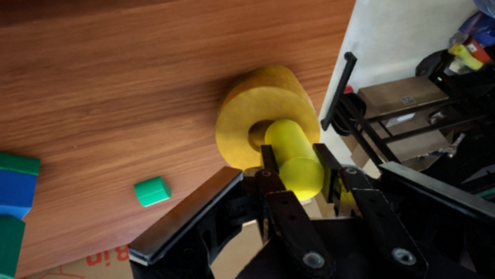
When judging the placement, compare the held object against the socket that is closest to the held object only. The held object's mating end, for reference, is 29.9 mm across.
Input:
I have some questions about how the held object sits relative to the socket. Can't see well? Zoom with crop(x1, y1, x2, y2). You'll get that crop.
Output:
crop(220, 100, 330, 210)
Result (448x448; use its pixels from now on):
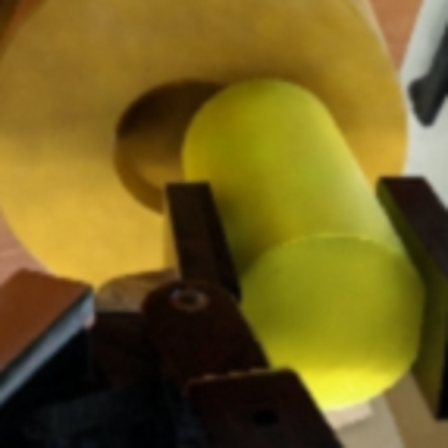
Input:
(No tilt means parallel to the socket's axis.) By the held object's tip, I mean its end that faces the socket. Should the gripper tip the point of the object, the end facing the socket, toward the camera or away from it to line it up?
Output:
Toward the camera
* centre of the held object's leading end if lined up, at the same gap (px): (190, 156)
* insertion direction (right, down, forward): [0.07, -0.49, 0.87]
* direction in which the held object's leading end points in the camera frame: [-0.02, -0.43, 0.90]
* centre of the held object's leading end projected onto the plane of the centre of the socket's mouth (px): (259, 146)
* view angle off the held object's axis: 27°
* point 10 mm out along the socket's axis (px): (190, 178)
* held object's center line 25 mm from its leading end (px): (281, 213)
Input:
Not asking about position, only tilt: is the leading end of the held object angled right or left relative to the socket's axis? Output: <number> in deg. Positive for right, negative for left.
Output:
-5
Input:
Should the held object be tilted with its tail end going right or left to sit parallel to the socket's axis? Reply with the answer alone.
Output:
left
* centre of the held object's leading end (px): (259, 151)
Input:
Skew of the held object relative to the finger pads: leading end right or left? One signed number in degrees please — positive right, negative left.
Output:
0
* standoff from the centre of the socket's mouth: 1.6 mm
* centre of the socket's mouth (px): (190, 152)
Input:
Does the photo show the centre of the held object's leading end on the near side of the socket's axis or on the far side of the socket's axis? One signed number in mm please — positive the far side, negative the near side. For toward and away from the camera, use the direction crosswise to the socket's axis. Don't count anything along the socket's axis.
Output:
-0.4
